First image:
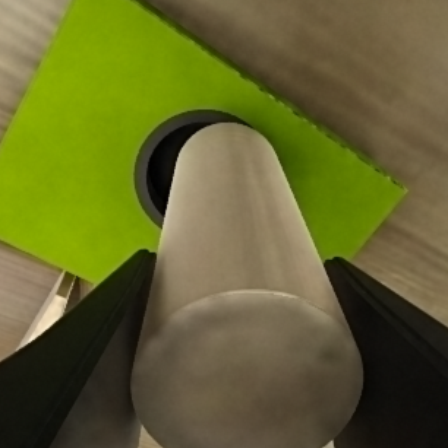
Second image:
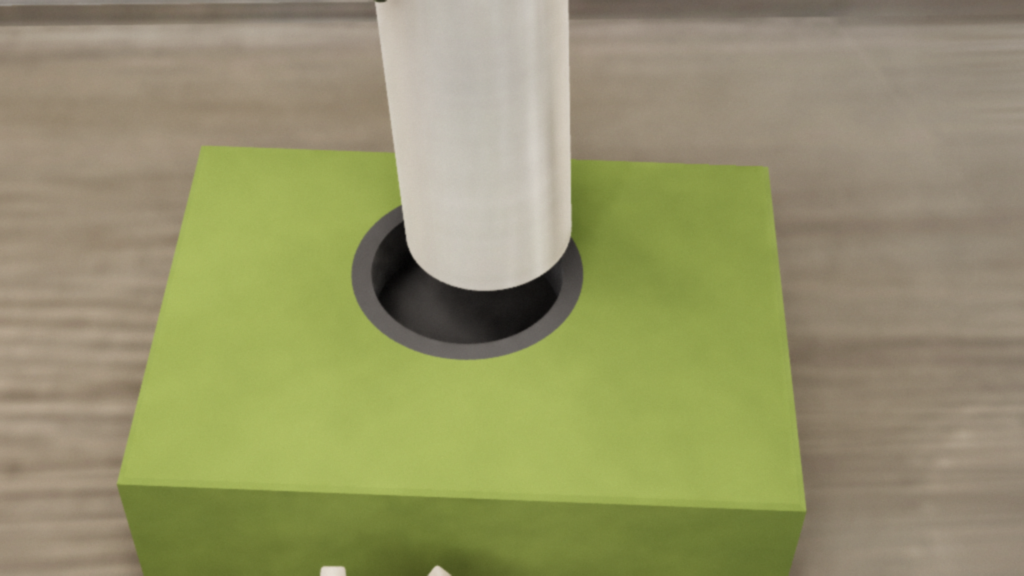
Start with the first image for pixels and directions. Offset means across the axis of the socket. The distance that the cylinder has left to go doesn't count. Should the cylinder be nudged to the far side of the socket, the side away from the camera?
Yes
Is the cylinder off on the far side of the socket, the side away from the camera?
No
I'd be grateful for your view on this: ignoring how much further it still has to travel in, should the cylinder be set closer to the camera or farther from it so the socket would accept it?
farther
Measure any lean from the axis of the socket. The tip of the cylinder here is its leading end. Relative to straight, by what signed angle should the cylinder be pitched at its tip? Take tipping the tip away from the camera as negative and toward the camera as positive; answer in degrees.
+2°
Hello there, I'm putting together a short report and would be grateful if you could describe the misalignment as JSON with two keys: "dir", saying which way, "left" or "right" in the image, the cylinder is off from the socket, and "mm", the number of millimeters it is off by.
{"dir": "right", "mm": 6.6}
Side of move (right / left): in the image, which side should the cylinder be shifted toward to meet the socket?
Left
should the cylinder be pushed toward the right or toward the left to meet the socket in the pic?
toward the left
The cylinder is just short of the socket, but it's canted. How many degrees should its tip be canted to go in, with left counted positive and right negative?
+3°
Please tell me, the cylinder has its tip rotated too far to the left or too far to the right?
Too far to the right.
